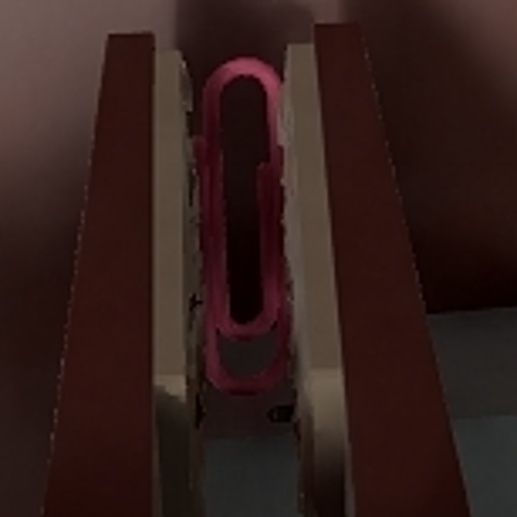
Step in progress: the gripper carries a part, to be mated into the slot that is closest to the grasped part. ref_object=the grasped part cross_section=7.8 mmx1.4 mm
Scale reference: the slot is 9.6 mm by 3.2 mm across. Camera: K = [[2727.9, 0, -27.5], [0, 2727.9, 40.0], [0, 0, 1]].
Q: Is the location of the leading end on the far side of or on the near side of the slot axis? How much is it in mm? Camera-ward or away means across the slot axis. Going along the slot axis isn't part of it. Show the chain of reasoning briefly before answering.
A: Leading end at (250, 395), slot at (332, 409)
Gap along the axis ≈ 1.1 mm
Pushed straight in, it lands at (251, 408)
Its miss has a component of 10.1 px to the far side
Scale that way ≈ 5.02 px/mm
Offset = 10.1 / 5.02 = 2.0 mm
Final answer: 2.0 mm to the far side

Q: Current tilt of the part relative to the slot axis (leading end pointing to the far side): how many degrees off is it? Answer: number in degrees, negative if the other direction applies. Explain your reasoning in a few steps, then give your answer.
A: If it were straight, the part would be seen about 67° from end-on
It's seen about 66° from end-on
Its back end leans 67 - 66 = 1° to the near side, so its leading end points to the far side
Final answer: +1

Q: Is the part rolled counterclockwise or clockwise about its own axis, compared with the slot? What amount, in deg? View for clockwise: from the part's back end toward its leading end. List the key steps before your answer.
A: Across its leading end, its midline runs from (214, 401) to (285, 390)
Matched to the slot, that would run from (213, 396) to (287, 395)
So it's rolled about 19° counterclockwise
Final answer: 19 degrees counterclockwise

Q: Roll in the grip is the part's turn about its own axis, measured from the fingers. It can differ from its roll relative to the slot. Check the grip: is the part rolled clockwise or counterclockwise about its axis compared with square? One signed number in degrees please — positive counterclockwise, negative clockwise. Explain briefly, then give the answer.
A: Across its leading end, its midline runs from (214, 401) to (285, 390)
Square in the fingers, that would run from (213, 396) to (287, 394)
So it's rolled about 17° counterclockwise
Final answer: +17

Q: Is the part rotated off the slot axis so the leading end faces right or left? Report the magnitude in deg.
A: 4 degrees left

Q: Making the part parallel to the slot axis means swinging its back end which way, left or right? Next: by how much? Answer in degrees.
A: 4 degrees left
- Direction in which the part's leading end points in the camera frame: [0.07, 0.96, 0.29]
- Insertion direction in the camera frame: [0.14, 0.96, 0.25]
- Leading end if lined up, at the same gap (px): (331, 396)
